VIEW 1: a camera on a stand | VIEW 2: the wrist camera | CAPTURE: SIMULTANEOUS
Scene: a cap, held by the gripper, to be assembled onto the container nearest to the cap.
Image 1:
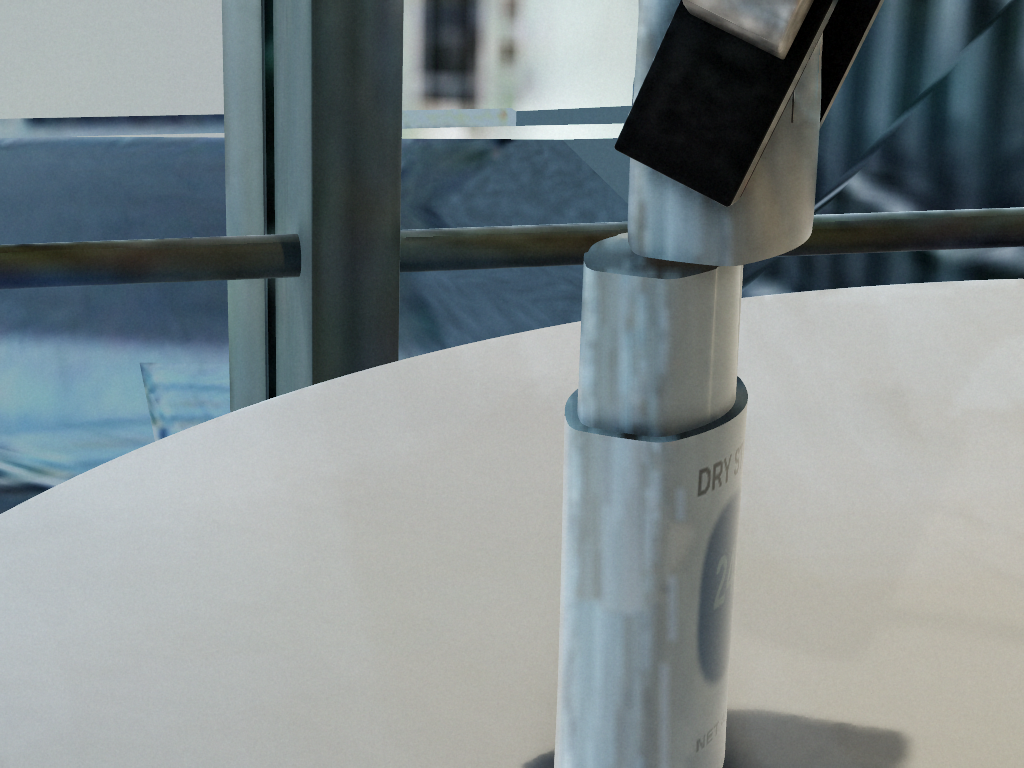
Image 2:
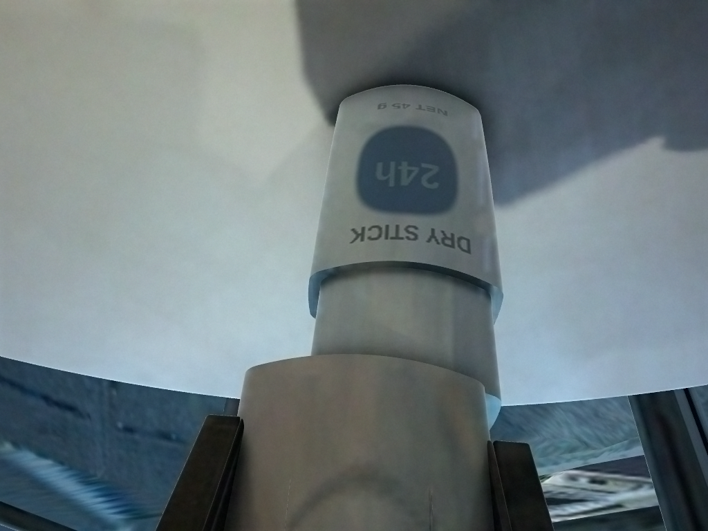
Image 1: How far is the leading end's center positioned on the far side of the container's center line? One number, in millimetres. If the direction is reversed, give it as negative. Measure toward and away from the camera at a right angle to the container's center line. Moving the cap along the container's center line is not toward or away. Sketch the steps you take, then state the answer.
Image 1: leading end at (721, 232), container at (665, 250)
Image 2: leading end at (362, 397), container at (400, 409)
Let g be the gap along the axis, d the offset away from image 1's camera, and s the offset to the right in image 1
s ≈ 9.4 mm
In image 1 it looks 3.5 mm out along the axis: 0.97 g + 0.23 d = 3.5
In image 2 it looks -7.3 mm across the axis (right is positive): -0.98 d - 0.2 s = -7.3
Solving: g = 2.3 mm, d = 5.5 mm
Final answer: 5.5
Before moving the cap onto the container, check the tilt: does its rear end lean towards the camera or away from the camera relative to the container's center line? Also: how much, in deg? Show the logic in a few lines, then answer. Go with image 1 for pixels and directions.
Leading end at (721, 232)
10 mm back along its center line: (724, 176)
If it were straight, that would be at (724, 176)
The difference has a component of 0.2 px towards the camera
At about 1.08 px/mm, that's 0.2 / 1.08 = 0.2 mm
Its rear end leans asin(0.2 / 10) = 1° that way, so its leading end points away from the camera
Final answer: Towards, 1°
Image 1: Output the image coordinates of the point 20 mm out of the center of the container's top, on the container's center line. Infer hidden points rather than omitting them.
(671, 135)
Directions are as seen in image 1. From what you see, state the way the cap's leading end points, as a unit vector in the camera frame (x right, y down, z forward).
[-0.02, 0.95, 0.32]
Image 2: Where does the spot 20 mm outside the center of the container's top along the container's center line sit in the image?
(397, 508)
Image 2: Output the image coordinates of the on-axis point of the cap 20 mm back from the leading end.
(357, 501)
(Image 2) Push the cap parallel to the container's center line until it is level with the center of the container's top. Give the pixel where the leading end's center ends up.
(363, 386)
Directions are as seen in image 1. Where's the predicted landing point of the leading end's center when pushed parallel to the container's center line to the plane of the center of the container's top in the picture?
(720, 245)
